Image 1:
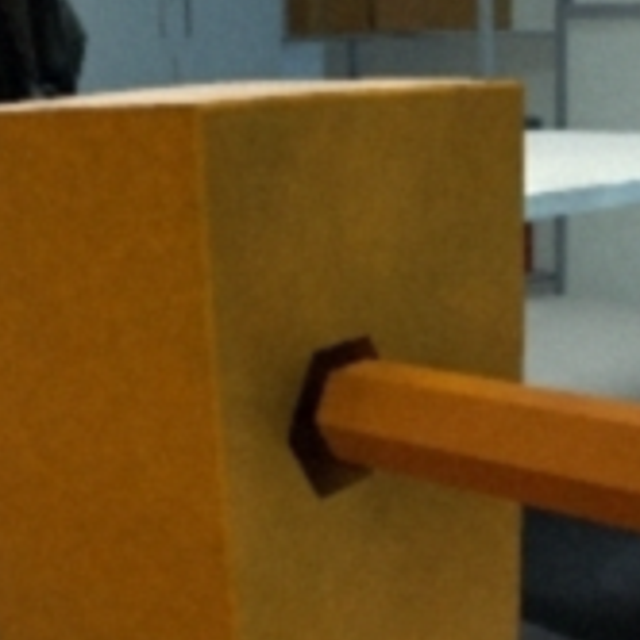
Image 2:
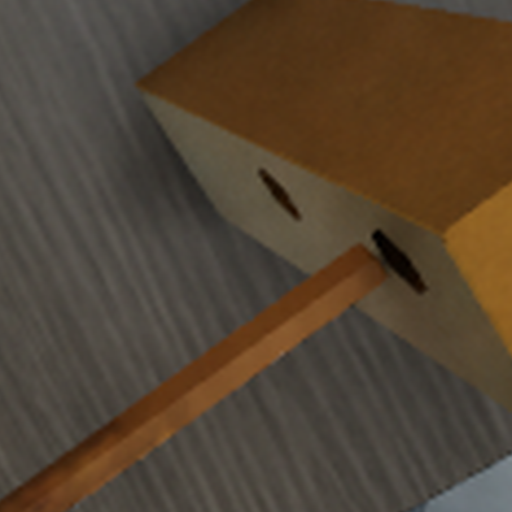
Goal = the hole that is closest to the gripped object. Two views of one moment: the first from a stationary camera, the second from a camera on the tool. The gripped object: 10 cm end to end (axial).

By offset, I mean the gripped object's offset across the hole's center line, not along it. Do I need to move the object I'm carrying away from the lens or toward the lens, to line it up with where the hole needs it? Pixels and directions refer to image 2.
I need to move it away from the lens.
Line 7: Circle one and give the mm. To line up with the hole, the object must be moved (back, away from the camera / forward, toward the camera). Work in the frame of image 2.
Back, away from the camera, 3.9 mm
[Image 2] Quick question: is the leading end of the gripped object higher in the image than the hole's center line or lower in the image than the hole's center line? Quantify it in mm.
higher, 2.2 mm
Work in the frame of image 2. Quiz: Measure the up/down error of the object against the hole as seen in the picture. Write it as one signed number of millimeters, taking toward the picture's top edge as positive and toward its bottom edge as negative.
+2.2 mm
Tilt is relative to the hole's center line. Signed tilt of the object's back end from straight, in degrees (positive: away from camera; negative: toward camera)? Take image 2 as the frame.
-3°
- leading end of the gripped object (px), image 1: (343, 407)
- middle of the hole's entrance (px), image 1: (343, 416)
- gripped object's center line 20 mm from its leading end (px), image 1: (587, 452)
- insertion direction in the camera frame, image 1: [-0.77, -0.20, 0.60]
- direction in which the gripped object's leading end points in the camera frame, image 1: [-0.75, -0.15, 0.64]
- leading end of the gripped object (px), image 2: (374, 260)
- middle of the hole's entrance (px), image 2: (398, 261)
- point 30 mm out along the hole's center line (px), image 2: (230, 384)
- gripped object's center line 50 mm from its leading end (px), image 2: (87, 470)
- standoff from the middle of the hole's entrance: 3.5 mm
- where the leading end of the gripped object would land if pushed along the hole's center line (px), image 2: (393, 245)
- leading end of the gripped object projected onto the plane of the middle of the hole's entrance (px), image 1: (308, 398)
